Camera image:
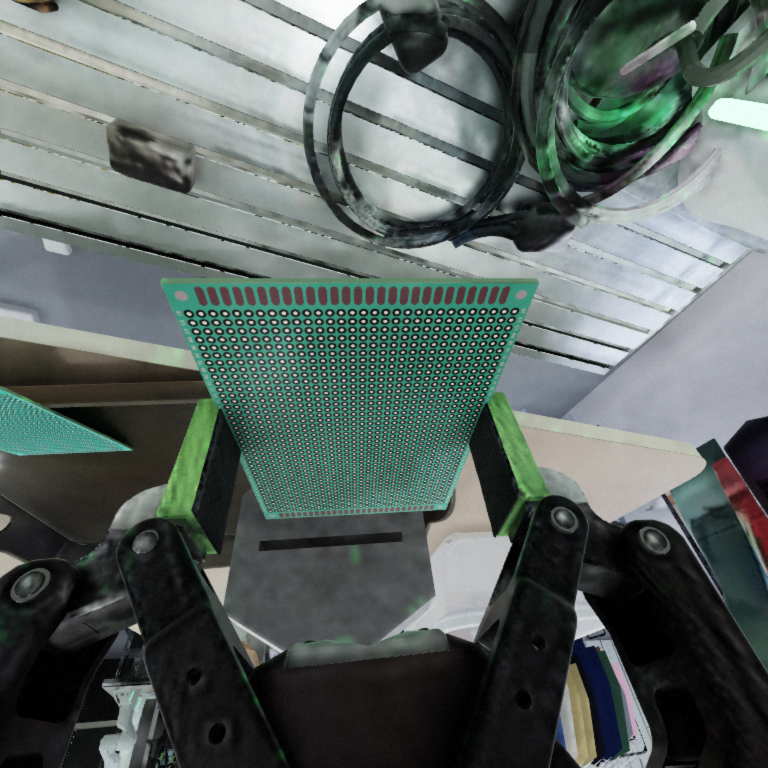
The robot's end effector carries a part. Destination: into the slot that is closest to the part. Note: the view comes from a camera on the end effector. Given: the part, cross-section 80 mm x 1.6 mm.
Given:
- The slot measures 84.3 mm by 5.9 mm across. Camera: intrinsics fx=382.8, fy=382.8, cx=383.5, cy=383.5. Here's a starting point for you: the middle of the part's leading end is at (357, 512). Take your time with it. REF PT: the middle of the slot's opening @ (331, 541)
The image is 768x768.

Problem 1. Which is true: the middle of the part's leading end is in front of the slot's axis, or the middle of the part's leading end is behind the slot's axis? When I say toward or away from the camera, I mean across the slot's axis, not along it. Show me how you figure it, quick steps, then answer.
Leading end at (357, 512), slot at (331, 541)
Gap along the axis ≈ 66.7 mm
Pushed straight in, it lands at (358, 561)
Its miss has a component of 24.5 px toward the viewer
Scale that way ≈ 1.75 px/mm
Offset = 24.5 / 1.75 = 14.0 mm
So: in front
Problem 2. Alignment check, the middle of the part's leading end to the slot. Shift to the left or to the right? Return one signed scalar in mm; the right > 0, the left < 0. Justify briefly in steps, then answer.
Leading end at (357, 512), slot at (331, 541)
Gap along the axis ≈ 66.7 mm
Pushed straight in, it lands at (358, 561)
Its miss has a component of 25.0 px to the right
Scale that way ≈ 1.73 px/mm
Offset = 25.0 / 1.73 = 14.5 mm
So: -14.5
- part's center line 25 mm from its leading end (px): (357, 486)
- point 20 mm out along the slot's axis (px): (329, 528)
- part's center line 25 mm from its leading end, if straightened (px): (357, 486)
